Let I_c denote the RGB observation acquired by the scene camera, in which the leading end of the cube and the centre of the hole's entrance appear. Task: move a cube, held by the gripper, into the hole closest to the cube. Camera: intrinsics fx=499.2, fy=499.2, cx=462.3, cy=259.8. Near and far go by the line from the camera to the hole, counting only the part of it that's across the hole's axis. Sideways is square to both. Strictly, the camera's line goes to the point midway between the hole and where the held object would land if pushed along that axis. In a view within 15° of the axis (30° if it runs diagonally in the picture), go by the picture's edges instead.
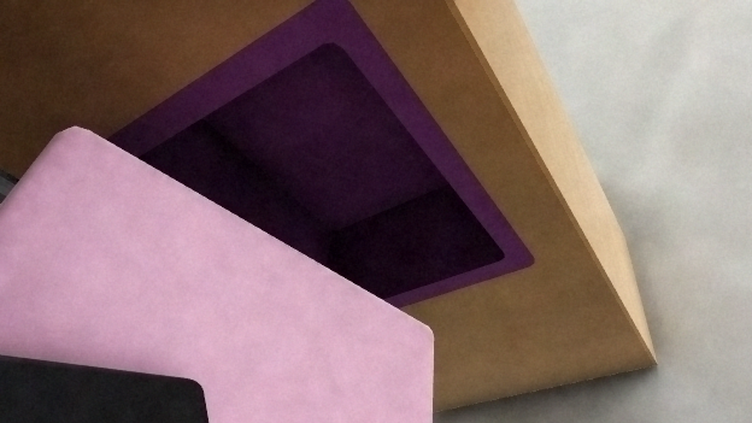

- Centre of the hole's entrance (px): (320, 223)
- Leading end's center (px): (195, 314)
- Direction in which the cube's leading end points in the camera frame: [-0.02, -0.80, 0.60]
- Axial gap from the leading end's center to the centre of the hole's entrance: 28 mm
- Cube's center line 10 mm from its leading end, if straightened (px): (175, 365)
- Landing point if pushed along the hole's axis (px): (240, 202)
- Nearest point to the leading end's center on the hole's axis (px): (293, 333)
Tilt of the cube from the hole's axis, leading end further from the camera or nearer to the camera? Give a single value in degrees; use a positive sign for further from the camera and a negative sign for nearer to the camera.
-1
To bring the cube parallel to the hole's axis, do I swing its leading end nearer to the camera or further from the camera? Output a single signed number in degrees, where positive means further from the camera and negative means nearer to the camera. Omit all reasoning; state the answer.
1
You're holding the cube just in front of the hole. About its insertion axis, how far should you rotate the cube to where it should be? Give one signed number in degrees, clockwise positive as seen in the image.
+9°
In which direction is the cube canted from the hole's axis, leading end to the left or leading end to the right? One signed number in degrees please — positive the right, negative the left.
-2
